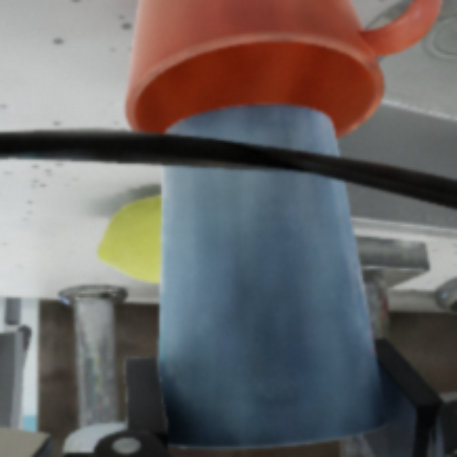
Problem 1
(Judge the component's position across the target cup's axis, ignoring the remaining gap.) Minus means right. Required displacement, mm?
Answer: -2.6 mm
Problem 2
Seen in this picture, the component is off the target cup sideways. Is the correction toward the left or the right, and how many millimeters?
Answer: Toward the right, 2.6 mm
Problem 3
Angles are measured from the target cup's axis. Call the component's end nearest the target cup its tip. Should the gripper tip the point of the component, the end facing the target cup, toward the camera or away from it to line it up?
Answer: Away from it
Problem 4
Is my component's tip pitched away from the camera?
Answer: No.
